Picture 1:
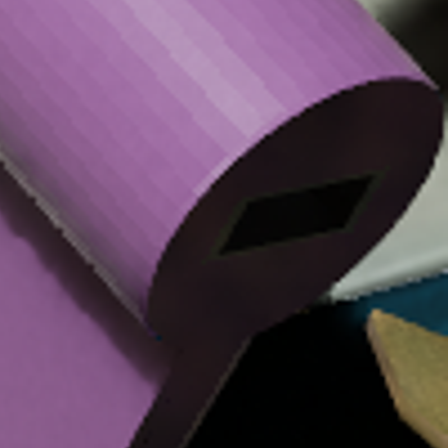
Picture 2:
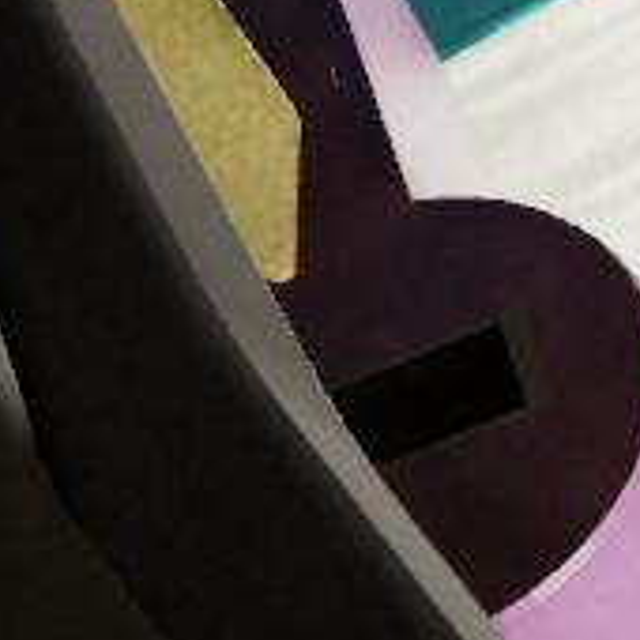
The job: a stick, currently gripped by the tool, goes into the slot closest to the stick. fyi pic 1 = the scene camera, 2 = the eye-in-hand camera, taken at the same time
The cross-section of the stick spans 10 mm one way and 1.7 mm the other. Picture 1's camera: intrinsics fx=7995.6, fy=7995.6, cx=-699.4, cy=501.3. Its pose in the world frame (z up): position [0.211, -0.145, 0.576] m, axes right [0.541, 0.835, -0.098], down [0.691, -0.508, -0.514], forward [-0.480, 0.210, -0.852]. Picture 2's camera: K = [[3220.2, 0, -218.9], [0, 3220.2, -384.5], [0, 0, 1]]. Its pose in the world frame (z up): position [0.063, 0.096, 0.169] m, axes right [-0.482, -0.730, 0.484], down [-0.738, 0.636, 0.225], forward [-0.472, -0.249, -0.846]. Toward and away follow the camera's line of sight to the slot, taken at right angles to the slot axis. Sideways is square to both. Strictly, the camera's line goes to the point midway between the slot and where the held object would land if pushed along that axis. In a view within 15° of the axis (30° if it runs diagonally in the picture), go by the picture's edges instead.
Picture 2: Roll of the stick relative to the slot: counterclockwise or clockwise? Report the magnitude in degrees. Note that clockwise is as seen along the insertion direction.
Counterclockwise, 10.8°
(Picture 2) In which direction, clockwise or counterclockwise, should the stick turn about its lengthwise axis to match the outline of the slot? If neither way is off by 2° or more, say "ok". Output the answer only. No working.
Clockwise
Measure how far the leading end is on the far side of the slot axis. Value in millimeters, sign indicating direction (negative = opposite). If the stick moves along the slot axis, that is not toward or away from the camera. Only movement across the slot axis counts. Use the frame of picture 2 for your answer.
2
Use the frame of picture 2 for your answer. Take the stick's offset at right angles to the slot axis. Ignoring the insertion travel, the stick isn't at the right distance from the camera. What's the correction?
Bring it closer to the camera.
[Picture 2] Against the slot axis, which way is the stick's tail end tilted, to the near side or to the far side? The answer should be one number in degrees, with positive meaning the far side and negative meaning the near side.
-6.7
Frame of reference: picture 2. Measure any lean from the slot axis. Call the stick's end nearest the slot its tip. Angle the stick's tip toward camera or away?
toward
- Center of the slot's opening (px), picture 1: (296,214)
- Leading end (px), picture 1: (371,319)
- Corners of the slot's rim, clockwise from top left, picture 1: (249,201), (375,174), (343,228), (217,255)
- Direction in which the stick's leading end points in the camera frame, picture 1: [-0.59, -0.59, 0.54]
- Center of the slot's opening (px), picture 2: (383,416)
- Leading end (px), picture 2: (281,267)
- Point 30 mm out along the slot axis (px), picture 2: (124,9)
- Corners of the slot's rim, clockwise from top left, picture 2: (246,426), (500,322), (526,405), (265,511)
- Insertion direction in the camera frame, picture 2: [0.48, 0.74, 0.47]
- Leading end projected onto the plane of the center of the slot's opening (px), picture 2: (361,394)
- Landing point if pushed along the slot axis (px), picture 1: (293,231)
